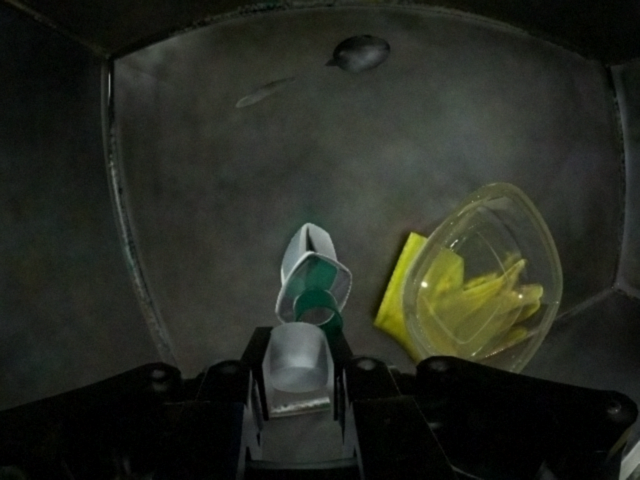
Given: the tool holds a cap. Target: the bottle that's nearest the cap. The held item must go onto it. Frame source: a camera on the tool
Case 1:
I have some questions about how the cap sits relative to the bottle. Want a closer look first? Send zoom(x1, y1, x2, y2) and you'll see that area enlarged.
zoom(220, 250, 370, 400)
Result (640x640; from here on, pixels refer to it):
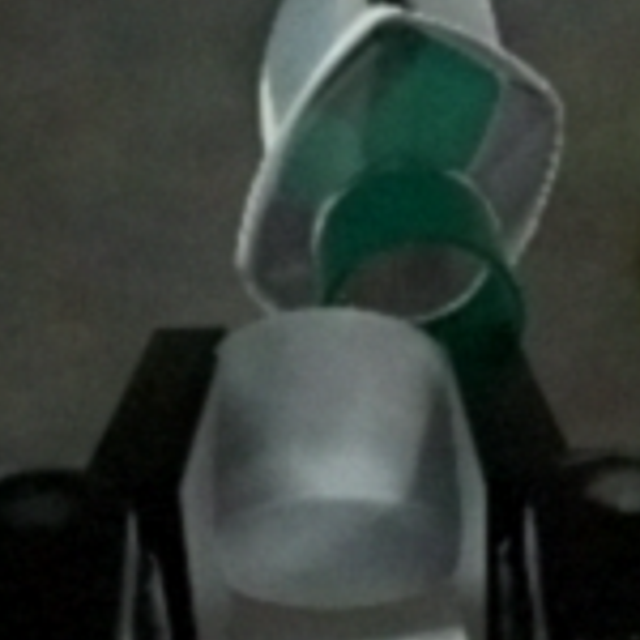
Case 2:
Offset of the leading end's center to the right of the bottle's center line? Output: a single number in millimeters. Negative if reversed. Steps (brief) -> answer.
Leading end at (327, 380), bottle at (422, 325)
Gap along the axis ≈ 6.5 mm
Pushed straight on, it lands at (326, 345)
Its miss has a component of 98.0 px left
Scale that way ≈ 10.28 px/mm
Offset = 98.0 / 10.28 = 9.5 mm
Answer: -9.5
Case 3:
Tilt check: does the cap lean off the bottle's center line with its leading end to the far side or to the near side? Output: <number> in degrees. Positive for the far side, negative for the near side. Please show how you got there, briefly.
Leading end at (327, 380)
10 mm back along its center line: (331, 472)
If it were straight, that would be at (329, 442)
The difference has a component of 35.2 px to the far side
At about 9.07 px/mm, that's 35.2 / 9.07 = 3.9 mm
Its rear end leans asin(3.9 / 10) = 23° that way, so its leading end points to the near side
Answer: -23
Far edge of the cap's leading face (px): (339, 442)
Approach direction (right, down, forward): [-0.10, -0.21, 0.97]
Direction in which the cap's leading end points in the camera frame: [-0.09, -0.58, 0.81]
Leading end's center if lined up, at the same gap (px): (428, 359)
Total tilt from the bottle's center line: 23°
